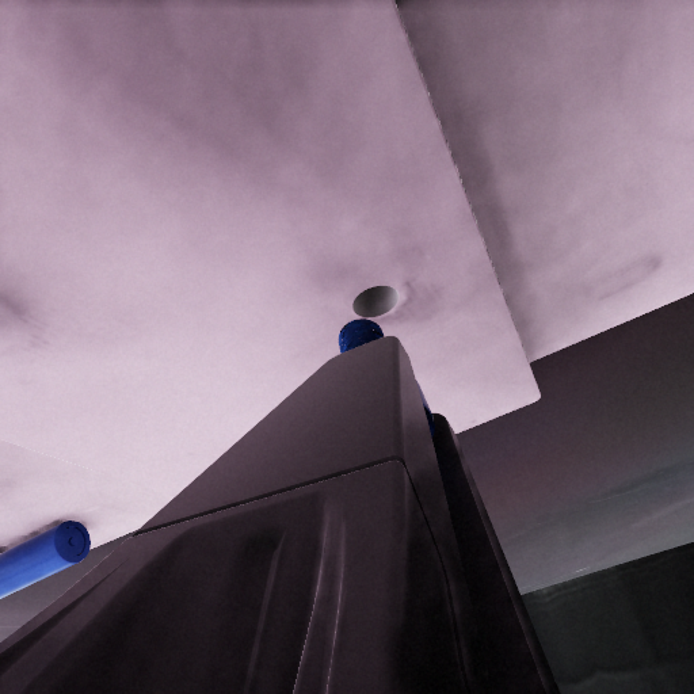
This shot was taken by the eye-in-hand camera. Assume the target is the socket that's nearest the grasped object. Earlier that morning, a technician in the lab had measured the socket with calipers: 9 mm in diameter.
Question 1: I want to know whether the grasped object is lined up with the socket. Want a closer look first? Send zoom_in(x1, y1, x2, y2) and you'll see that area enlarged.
zoom_in(250, 220, 420, 390)
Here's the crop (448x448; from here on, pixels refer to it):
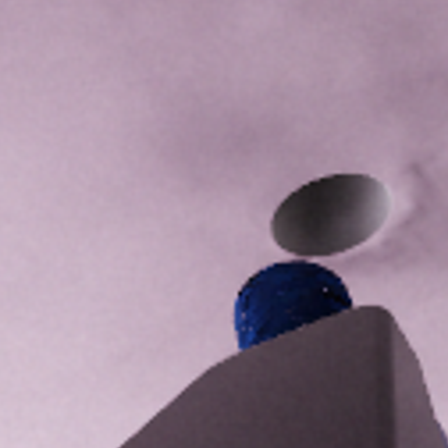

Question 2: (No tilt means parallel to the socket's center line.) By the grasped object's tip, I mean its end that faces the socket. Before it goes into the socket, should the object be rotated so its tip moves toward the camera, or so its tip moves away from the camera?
It should be rotated so its tip moves toward the camera.

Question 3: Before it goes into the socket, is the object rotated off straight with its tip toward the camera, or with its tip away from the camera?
It's rotated with its tip away from the camera.

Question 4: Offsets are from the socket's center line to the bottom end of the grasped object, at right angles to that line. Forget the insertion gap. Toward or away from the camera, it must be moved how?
Away from the camera

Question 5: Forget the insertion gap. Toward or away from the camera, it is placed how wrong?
Too much toward the camera

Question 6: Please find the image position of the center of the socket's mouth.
[332, 217]

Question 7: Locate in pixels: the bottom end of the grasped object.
[291, 309]

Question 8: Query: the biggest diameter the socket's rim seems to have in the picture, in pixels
122

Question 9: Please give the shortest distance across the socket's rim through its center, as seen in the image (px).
75

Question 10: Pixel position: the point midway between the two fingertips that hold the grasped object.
[349, 441]

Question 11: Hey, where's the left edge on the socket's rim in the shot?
[273, 236]

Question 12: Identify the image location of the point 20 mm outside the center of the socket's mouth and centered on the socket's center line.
[408, 445]

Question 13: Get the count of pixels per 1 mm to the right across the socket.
13.6

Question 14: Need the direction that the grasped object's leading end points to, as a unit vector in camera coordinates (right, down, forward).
[-0.12, -0.48, 0.87]

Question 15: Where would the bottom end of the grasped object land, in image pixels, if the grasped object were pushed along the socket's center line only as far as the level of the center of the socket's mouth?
[261, 210]
